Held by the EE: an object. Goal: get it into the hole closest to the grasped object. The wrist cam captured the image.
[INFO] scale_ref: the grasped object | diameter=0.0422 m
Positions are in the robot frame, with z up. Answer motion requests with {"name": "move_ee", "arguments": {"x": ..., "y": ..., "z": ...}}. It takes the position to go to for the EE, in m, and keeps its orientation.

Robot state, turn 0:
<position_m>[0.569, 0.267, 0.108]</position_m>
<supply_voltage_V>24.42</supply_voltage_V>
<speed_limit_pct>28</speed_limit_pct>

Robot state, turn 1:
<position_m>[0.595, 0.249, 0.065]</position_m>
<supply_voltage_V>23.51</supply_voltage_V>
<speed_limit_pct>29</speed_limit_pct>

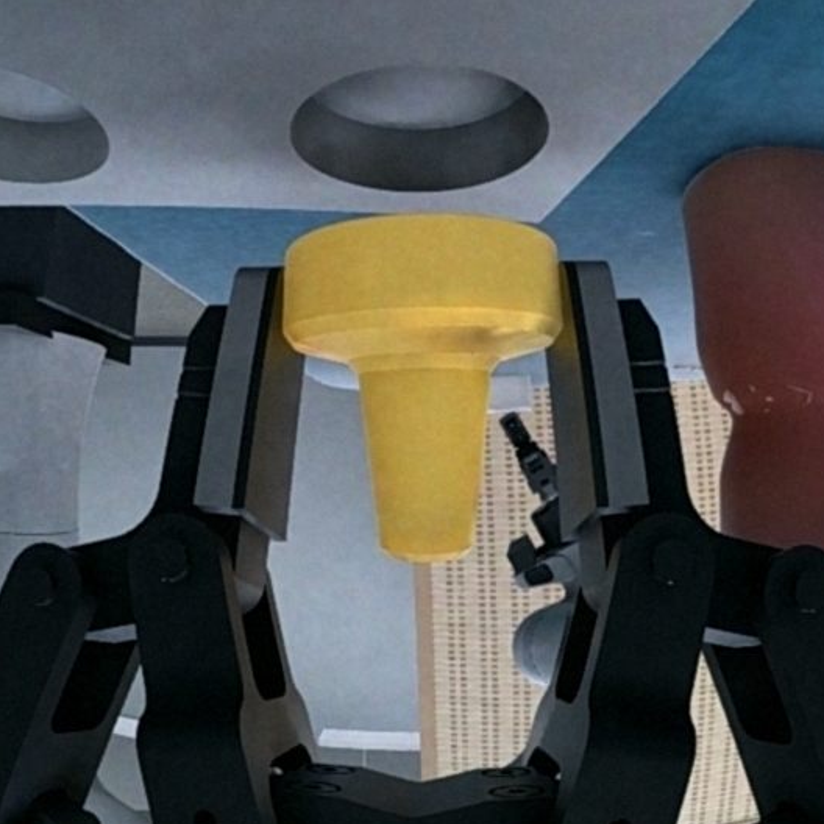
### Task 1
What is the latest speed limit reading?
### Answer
29%
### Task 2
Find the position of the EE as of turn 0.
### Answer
[0.569, 0.267, 0.108]
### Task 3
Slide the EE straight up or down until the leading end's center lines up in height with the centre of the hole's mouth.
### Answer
{"name": "move_ee", "arguments": {"x": 0.595, "y": 0.249, "z": 0.045}}
